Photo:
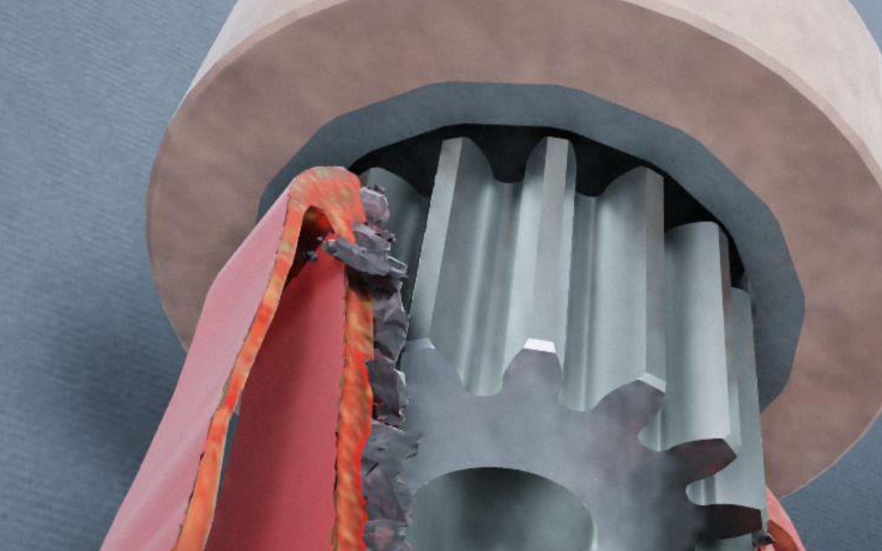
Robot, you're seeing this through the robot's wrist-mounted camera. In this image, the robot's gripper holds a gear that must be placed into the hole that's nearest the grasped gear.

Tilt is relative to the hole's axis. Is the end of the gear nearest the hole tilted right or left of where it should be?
left
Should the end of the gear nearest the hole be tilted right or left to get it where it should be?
right
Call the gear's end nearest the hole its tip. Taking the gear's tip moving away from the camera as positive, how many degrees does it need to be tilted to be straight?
-2°
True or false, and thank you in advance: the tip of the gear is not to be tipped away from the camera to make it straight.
True
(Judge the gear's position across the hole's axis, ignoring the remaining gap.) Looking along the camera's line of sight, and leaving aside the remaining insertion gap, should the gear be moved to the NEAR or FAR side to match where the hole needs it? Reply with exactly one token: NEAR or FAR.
FAR
